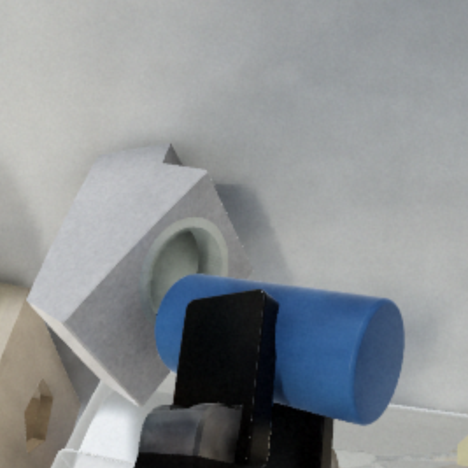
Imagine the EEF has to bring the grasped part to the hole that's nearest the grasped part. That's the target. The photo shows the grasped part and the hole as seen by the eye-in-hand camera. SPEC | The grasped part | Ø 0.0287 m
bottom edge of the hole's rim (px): [167, 322]
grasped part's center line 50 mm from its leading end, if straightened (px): [341, 392]
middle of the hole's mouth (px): [186, 276]
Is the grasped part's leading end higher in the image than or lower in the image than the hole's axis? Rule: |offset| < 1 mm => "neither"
lower
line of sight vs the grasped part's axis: 47.0°
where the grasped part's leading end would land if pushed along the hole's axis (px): [169, 314]
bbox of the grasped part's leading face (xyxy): [152, 273, 224, 374]
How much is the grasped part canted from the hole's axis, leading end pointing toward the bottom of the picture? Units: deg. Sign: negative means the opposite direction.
9.4
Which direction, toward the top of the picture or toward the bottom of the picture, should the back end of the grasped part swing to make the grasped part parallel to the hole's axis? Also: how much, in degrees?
down, 9.4°
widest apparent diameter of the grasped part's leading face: 102 px
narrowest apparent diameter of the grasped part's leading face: 70 px
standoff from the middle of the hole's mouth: 9.4 mm
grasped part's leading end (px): [190, 324]
